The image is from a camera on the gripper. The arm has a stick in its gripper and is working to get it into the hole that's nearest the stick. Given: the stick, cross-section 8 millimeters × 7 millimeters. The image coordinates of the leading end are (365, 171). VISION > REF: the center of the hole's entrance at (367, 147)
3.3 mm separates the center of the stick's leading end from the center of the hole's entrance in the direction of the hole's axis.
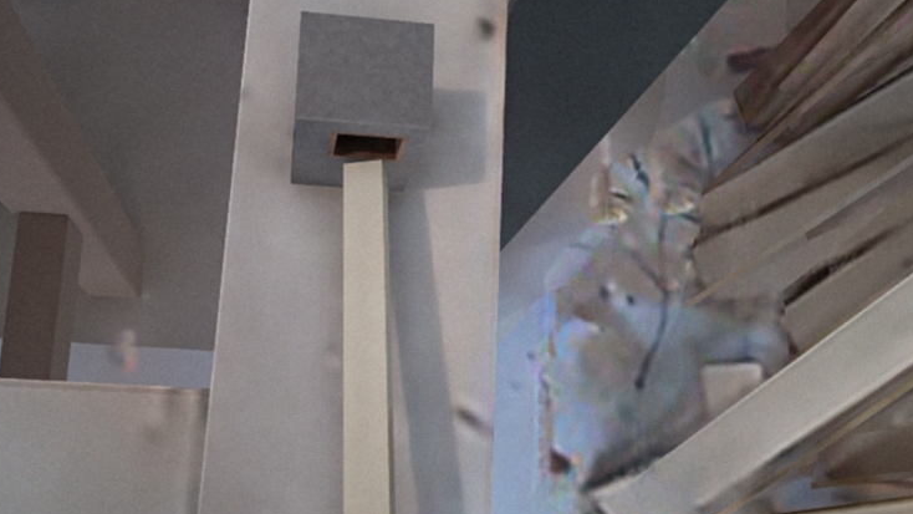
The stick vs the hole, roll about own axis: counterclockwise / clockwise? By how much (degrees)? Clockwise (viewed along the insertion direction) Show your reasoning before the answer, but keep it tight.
Across its leading end, its midline runs from (346, 173) to (384, 169)
Matched to the hole, that would run from (346, 170) to (384, 172)
So it's rolled about 16° counterclockwise
Answer: counterclockwise, 16 deg

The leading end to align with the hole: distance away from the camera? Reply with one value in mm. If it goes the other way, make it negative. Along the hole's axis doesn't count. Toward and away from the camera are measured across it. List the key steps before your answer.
Leading end at (365, 171), hole at (367, 147)
Gap along the axis ≈ 3.3 mm
Pushed straight in, it lands at (366, 156)
Its miss has a component of 8.9 px farther from the camera
Scale that way ≈ 1.73 px/mm
Offset = 8.9 / 1.73 = 5.1 mm
Answer: -5.1

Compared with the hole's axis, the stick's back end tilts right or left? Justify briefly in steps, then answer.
Leading end at (365, 171)
50 mm back along its center line: (368, 398)
If it were straight, that would be at (355, 411)
The difference has a component of 12.4 px right
At about 5.23 px/mm, that's 12.4 / 5.23 = 2.4 mm
Its back end leans asin(2.4 / 50) = 3° that way, so its leading end points left
Answer: right

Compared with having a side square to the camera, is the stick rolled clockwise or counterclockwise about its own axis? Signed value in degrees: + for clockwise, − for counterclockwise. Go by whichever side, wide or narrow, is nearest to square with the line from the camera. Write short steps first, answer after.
Across its leading end, its midline runs from (346, 173) to (384, 169)
Square to the camera, that would run from (346, 171) to (384, 170)
So it's rolled about 10° counterclockwise
Answer: -10

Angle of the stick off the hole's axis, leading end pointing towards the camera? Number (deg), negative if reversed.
-14

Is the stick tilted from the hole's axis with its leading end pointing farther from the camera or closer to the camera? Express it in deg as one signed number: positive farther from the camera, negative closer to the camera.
+14

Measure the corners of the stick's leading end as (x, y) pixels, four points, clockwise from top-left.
(343, 163), (381, 159), (387, 178), (350, 182)

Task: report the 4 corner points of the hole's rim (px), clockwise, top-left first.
(337, 133), (403, 138), (395, 159), (333, 154)

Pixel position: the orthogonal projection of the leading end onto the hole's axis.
(366, 162)
